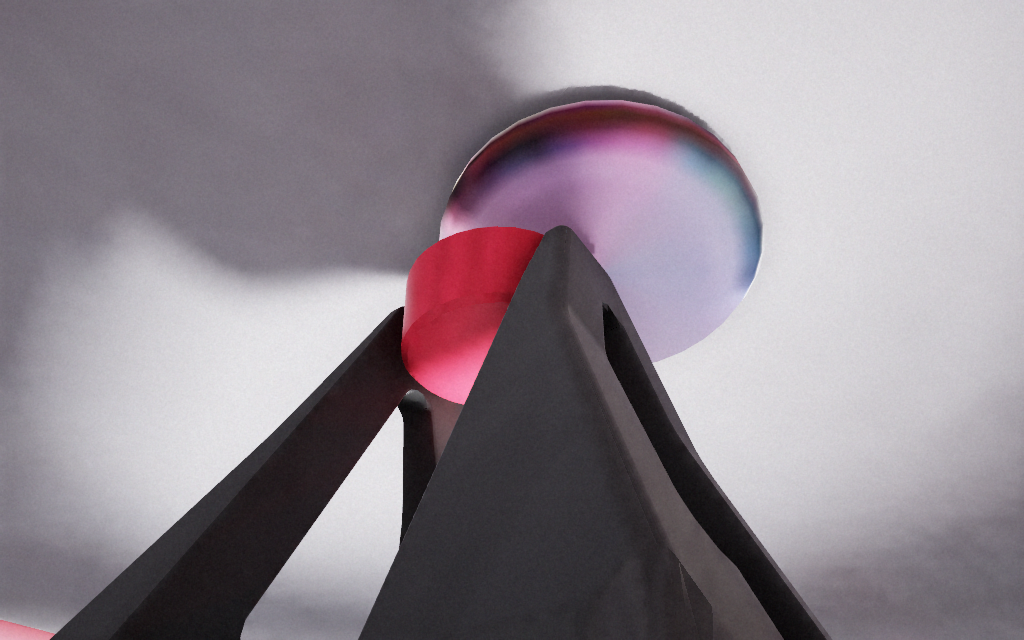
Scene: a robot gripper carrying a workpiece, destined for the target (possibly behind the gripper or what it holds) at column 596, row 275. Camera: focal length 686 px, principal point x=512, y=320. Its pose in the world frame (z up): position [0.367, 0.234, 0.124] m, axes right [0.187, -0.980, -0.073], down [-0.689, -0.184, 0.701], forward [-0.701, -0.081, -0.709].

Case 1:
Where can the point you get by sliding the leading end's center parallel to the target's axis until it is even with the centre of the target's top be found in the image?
x=499, y=275
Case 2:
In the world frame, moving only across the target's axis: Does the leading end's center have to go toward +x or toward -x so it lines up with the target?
+x
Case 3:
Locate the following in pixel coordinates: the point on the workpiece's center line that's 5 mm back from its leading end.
x=497, y=315
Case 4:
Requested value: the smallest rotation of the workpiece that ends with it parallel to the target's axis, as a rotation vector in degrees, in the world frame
[-7, 6, 0]
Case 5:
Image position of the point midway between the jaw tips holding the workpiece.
x=496, y=293
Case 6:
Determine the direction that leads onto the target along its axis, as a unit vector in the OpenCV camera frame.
[0.07, -0.70, 0.71]
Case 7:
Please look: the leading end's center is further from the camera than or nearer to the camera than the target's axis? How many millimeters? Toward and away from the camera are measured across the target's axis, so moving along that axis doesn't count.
further, 1.1 mm
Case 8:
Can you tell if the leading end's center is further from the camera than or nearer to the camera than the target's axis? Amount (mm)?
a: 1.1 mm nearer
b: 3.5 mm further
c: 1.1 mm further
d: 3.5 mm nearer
c
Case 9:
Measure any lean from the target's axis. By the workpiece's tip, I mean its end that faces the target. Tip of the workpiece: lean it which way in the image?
Right
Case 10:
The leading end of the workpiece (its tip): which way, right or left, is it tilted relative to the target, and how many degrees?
Left, 6°
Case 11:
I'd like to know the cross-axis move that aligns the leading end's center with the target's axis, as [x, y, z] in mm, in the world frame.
[4.1, -16.0, 0.0]
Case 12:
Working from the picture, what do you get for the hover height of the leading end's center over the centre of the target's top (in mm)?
4.1 mm
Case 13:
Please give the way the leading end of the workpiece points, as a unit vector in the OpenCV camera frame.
[-0.03, -0.78, 0.62]
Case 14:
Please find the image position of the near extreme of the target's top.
x=612, y=140
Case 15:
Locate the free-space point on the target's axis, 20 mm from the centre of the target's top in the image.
x=597, y=364
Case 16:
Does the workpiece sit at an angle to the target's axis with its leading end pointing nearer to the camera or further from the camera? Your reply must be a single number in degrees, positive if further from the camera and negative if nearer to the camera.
-7
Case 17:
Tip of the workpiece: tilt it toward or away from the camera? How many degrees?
Away, 7°
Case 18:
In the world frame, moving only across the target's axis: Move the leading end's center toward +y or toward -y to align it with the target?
-y
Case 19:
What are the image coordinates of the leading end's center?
x=497, y=291
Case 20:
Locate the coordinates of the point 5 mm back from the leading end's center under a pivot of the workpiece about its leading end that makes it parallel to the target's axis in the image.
x=494, y=312
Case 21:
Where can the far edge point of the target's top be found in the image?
x=583, y=374
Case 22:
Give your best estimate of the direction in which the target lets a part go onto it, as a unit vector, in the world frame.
[0.00, 0.00, -1.00]
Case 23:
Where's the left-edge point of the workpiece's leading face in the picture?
x=406, y=294
